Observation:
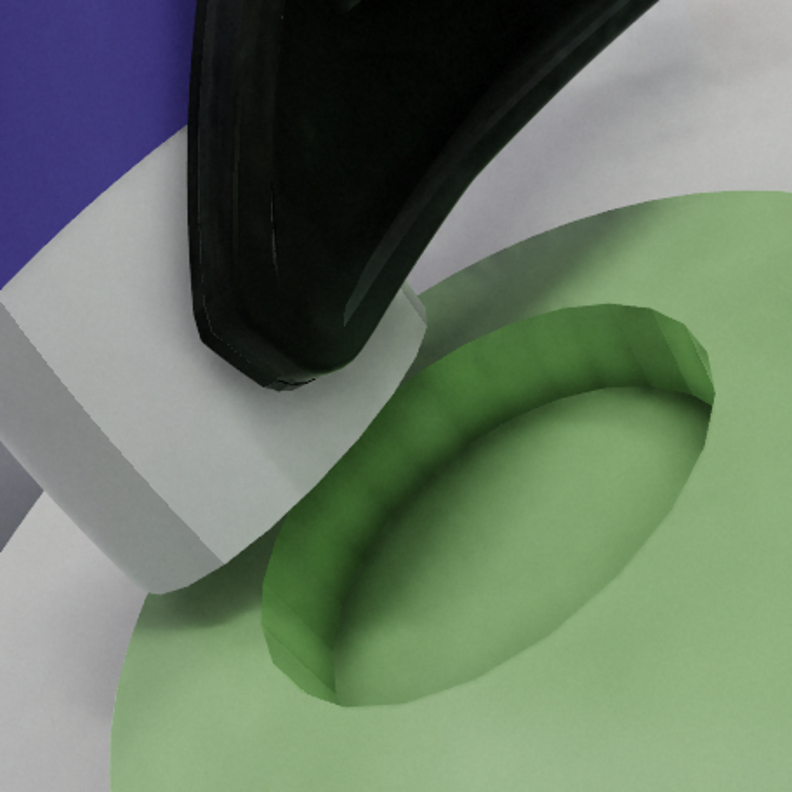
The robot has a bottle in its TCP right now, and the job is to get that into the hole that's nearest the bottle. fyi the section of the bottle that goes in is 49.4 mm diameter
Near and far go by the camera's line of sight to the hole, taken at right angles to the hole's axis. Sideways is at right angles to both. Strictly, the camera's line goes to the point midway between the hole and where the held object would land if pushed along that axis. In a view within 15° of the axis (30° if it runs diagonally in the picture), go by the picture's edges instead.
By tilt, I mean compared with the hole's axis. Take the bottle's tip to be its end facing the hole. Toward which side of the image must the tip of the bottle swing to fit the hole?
Left

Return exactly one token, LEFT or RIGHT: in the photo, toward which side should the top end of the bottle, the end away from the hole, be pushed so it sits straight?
RIGHT

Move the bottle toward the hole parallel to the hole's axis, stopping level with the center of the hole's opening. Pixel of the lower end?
[296, 467]

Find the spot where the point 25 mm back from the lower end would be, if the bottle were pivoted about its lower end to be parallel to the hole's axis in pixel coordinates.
[151, 268]

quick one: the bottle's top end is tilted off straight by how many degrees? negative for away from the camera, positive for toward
-4°

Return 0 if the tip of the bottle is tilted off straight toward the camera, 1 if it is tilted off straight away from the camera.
0

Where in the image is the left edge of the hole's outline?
[267, 651]

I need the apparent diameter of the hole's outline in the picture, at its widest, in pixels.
534 px

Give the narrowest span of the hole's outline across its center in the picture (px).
287 px

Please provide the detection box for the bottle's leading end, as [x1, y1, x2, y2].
[133, 299, 427, 594]

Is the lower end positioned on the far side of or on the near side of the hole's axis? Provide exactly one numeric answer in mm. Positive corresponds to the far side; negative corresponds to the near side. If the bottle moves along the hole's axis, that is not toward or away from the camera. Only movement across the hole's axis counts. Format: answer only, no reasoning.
28.9

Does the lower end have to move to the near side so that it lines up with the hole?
Yes

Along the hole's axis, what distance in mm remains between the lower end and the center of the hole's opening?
6.1 mm

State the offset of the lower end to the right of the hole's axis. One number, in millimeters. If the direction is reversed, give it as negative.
-14.8

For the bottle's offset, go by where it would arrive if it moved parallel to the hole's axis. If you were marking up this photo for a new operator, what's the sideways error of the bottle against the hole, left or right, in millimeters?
Left, 14.8 mm

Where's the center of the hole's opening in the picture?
[464, 472]

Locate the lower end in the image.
[268, 432]
